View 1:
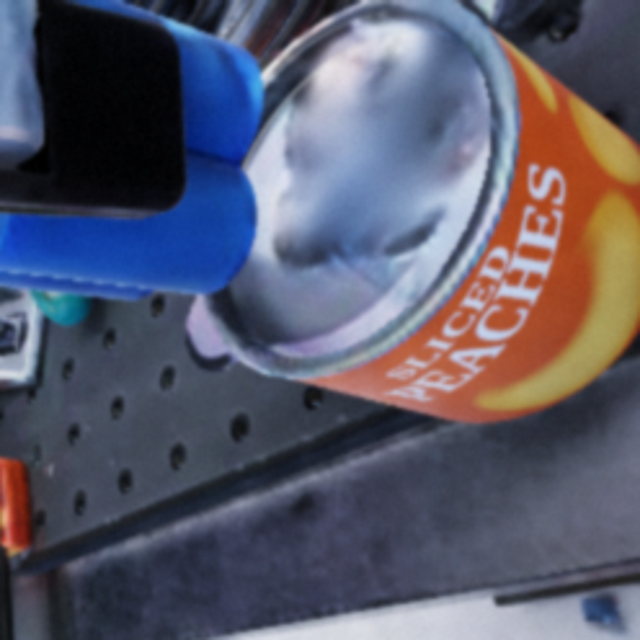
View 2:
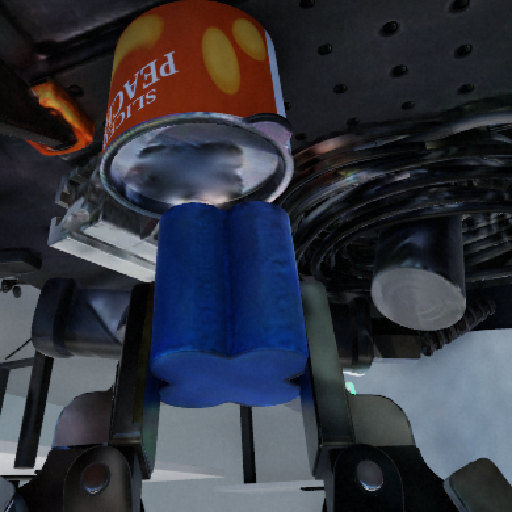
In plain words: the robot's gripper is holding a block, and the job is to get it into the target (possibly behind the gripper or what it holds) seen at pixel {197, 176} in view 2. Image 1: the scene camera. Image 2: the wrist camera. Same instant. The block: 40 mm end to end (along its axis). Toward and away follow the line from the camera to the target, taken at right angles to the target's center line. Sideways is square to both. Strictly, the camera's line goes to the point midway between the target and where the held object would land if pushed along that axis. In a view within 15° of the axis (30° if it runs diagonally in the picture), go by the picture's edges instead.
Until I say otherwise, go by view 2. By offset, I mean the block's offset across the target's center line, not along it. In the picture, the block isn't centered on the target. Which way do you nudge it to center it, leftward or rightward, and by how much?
Leftward, 8 mm
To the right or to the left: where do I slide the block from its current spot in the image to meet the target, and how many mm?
To the left, 8 mm
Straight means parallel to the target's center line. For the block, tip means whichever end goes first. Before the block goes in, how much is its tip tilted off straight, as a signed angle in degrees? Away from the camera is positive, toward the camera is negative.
+8°
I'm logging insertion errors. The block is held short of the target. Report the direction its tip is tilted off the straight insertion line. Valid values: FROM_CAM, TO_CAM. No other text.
FROM_CAM
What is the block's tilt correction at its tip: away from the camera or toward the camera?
The tip needs 8° toward the camera.
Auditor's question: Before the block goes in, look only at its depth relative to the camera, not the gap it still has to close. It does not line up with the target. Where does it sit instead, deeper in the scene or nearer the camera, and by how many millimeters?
Nearer the camera, 5 mm
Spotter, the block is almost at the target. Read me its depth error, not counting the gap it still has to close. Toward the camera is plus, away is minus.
+5 mm
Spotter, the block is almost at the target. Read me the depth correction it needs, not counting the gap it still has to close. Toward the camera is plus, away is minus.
-5 mm
